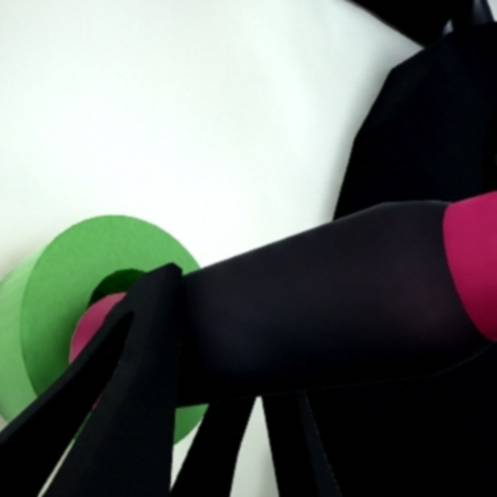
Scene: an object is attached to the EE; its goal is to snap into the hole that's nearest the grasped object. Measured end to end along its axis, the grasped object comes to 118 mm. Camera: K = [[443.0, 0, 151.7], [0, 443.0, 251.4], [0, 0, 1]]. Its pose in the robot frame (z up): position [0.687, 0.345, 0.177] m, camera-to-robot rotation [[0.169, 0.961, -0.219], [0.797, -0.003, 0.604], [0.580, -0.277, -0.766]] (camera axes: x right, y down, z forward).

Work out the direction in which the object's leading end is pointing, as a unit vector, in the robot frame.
[0.00, 0.00, -1.00]
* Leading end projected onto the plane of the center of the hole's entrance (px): [117, 357]

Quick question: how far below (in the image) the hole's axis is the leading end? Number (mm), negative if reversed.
+8

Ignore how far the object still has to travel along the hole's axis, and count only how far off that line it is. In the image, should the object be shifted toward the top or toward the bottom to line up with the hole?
Toward the top
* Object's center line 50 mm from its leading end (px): [231, 337]

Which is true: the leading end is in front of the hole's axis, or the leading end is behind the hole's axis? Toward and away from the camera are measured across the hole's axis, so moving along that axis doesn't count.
In front

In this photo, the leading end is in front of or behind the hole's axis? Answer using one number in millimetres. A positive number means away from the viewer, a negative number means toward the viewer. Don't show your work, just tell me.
-11

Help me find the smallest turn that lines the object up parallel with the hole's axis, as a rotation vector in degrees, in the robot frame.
[0, 0, 0]
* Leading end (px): [123, 356]
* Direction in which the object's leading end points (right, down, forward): [-0.58, 0.27, 0.77]

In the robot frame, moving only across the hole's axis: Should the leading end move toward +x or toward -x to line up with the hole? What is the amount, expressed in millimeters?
-x, 9 mm
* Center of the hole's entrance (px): [137, 327]
